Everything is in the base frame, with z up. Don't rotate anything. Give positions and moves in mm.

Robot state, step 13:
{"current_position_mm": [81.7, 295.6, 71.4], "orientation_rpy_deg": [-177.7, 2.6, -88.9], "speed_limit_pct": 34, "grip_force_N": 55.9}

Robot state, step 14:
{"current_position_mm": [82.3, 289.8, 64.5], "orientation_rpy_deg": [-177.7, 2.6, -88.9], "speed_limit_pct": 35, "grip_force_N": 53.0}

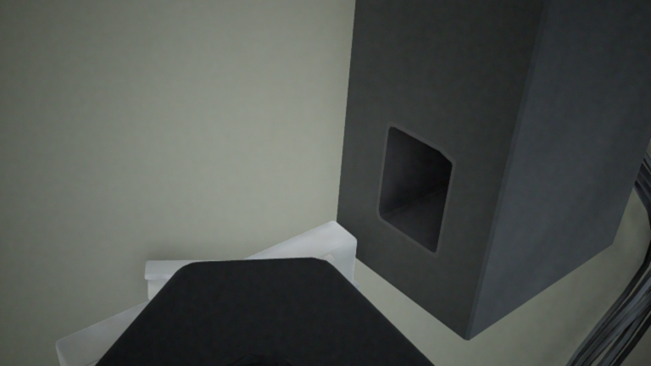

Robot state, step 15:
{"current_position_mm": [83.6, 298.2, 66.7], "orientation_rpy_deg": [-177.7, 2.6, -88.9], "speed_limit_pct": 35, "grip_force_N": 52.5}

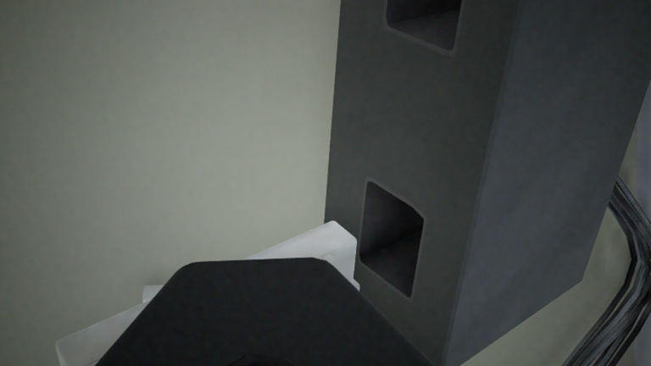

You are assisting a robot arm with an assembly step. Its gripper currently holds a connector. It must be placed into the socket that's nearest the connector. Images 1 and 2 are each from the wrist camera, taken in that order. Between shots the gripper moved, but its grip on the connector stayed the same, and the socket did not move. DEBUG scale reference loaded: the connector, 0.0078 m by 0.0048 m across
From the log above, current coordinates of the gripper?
[83.6, 298.2, 66.7]
